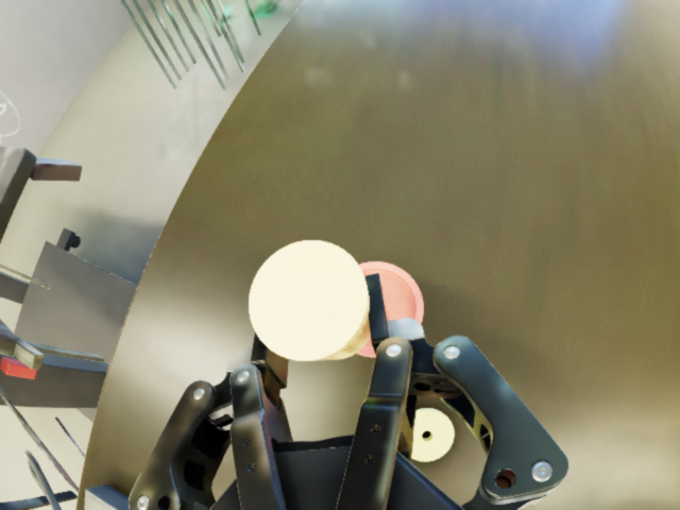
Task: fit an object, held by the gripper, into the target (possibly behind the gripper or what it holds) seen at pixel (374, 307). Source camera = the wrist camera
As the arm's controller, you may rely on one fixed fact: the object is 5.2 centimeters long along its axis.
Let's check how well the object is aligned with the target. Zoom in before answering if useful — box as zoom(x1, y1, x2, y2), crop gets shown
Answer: zoom(200, 150, 480, 430)
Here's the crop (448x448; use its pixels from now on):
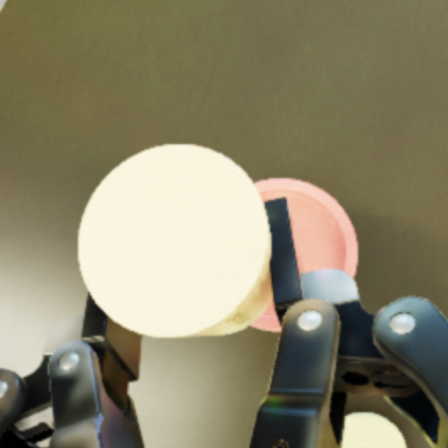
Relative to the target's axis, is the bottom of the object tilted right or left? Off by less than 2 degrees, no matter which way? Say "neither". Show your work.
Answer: Bottom at (218, 276)
50 mm back along its center line: (170, 238)
If it were straight, that would be at (187, 244)
The difference has a component of 16.9 px left
At about 4.24 px/mm, that's 16.9 / 4.24 = 4.0 mm
Its back end leans asin(4.0 / 50) = 5° that way, so its bottom points right
Answer: Right
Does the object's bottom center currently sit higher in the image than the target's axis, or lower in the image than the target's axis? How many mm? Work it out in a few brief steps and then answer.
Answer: Bottom at (218, 276), target at (279, 252)
Gap along the axis ≈ 17.2 mm
Pushed straight in, it lands at (225, 283)
Its miss has a component of 29.7 px down in the image
Scale that way ≈ 2.86 px/mm
Offset = 29.7 / 2.86 = 10.4 mm
Answer: Lower, 10.4 mm
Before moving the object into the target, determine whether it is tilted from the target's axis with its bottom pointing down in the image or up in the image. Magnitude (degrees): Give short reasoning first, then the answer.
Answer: Bottom at (218, 276)
50 mm back along its center line: (170, 238)
If it were straight, that would be at (187, 244)
The difference has a component of 6.1 px up in the image
At about 4.24 px/mm, that's 6.1 / 4.24 = 1.4 mm
Its back end leans asin(1.4 / 50) = 2° that way, so its bottom points down in the image
Answer: Down, 2 degrees
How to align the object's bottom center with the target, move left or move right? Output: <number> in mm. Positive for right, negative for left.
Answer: 18.9
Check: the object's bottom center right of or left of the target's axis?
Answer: Left
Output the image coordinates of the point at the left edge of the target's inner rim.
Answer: (213, 254)
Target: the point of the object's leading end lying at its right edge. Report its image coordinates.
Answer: (277, 273)
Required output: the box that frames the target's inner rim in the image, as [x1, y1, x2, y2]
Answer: [214, 188, 345, 318]
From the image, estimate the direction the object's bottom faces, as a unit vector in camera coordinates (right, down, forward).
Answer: [0.21, 0.35, 0.91]
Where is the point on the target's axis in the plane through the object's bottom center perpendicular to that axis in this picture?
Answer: (277, 242)
